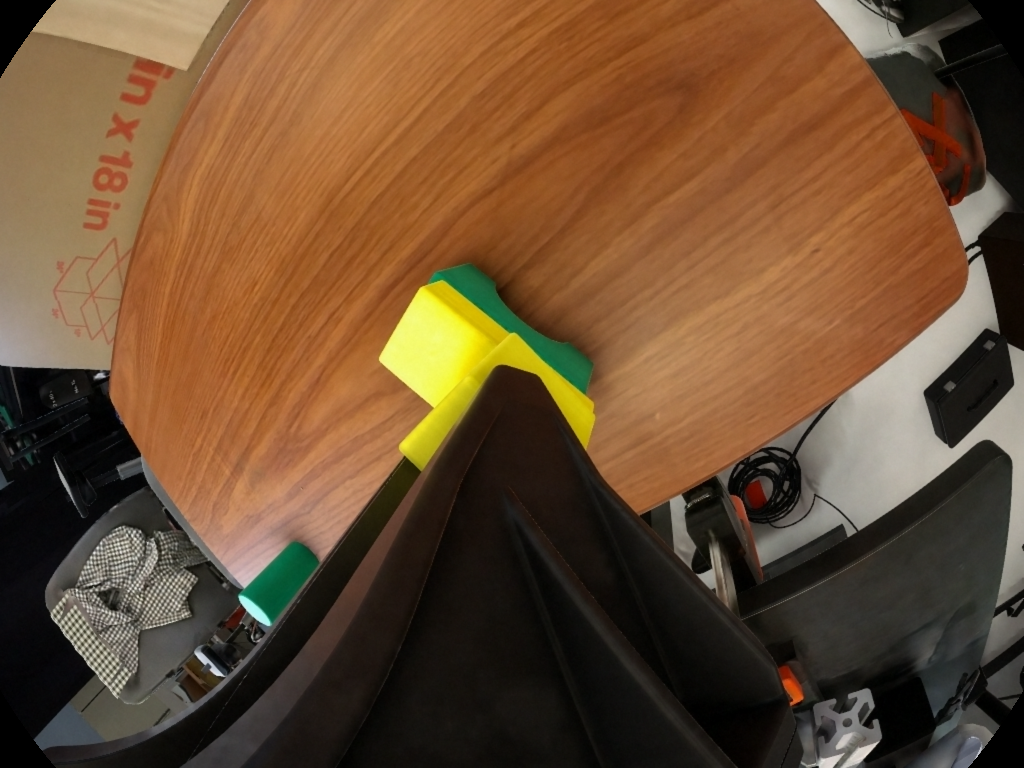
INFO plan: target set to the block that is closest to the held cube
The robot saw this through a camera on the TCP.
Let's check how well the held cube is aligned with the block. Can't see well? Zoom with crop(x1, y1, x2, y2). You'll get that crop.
crop(290, 170, 740, 620)
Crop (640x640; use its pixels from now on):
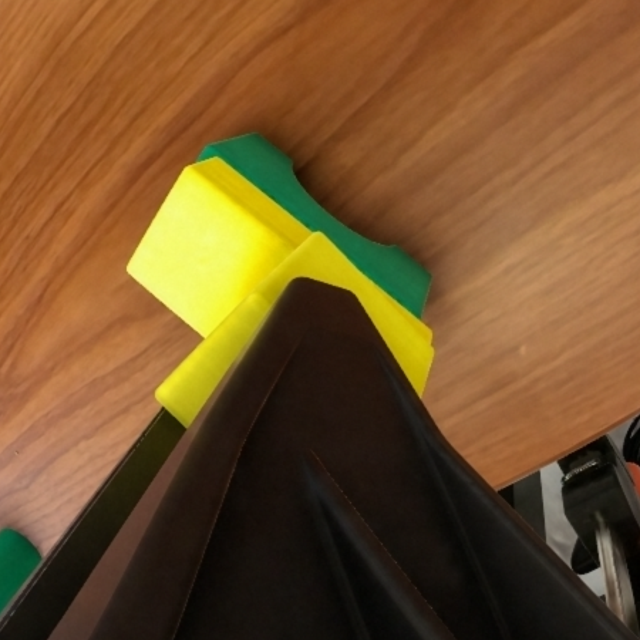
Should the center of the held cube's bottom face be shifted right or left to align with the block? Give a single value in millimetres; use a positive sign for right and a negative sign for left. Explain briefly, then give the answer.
Leading end at (327, 333), block at (265, 314)
Gap along the axis ≈ 3.7 mm
Pushed straight on, it lands at (331, 326)
Its miss has a component of 66.9 px right
Scale that way ≈ 4.96 px/mm
Offset = 66.9 / 4.96 = 13.5 mm
Answer: -13.5
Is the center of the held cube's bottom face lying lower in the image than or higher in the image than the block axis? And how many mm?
0.8 mm lower
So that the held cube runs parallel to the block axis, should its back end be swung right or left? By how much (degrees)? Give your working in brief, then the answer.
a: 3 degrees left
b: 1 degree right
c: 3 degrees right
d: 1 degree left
Leading end at (327, 333)
10 mm back along its center line: (309, 360)
If it were straight, that would be at (312, 357)
The difference has a component of 3.1 px left
At about 5.66 px/mm, that's 3.1 / 5.66 = 0.5 mm
Its back end leans asin(0.5 / 10) = 3° that way, so its leading end points right
Answer: c
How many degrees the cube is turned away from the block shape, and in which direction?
7° clockwise
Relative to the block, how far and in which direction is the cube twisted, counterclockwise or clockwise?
It's twisted 7° clockwise.
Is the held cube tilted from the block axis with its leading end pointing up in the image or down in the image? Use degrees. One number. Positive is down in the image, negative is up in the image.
-4
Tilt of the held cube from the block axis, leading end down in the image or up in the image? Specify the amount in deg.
4 degrees up
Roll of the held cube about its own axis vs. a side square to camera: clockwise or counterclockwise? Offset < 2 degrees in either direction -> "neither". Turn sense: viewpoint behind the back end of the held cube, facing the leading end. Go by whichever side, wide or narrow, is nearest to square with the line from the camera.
Clockwise
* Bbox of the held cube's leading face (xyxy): [226, 226, 438, 423]
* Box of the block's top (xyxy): [121, 163, 430, 450]
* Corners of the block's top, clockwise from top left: (185, 163), (430, 363), (339, 450), (121, 270)
